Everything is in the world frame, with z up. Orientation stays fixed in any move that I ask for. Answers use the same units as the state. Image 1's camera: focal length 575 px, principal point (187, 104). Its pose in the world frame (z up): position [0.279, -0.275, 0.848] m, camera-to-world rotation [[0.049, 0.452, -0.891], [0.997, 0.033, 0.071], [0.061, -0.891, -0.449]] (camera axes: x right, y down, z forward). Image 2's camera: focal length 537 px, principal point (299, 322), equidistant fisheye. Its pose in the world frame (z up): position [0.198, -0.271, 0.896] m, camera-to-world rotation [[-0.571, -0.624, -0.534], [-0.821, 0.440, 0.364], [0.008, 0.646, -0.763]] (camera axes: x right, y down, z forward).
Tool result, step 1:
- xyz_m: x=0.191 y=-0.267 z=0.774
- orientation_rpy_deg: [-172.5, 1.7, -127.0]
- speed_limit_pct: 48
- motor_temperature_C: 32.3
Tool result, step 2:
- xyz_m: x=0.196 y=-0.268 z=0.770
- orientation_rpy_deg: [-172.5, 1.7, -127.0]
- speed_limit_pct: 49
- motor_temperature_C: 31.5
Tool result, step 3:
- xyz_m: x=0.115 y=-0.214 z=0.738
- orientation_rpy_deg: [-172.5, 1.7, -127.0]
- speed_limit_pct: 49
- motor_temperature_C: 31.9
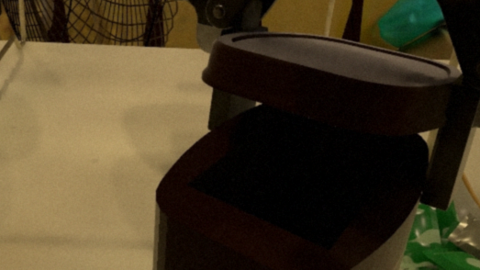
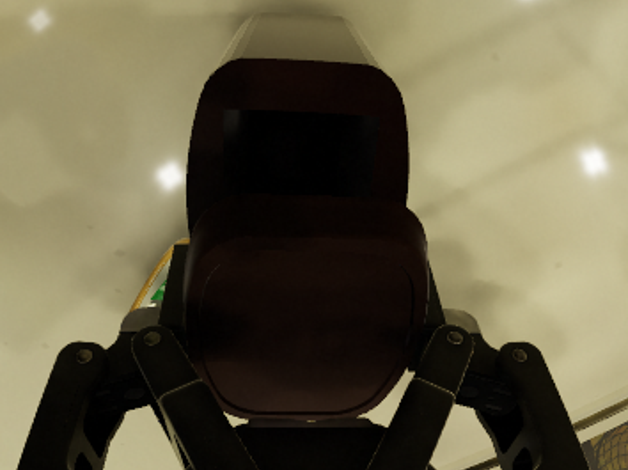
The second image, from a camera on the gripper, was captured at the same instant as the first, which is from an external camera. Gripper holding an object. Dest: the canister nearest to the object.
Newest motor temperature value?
31.9 C

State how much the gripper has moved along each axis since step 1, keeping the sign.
x=-0.076 y=0.053 z=-0.036

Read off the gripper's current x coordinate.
0.115

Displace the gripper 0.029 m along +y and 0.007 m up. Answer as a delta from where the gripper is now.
x=0.000 y=0.029 z=0.007
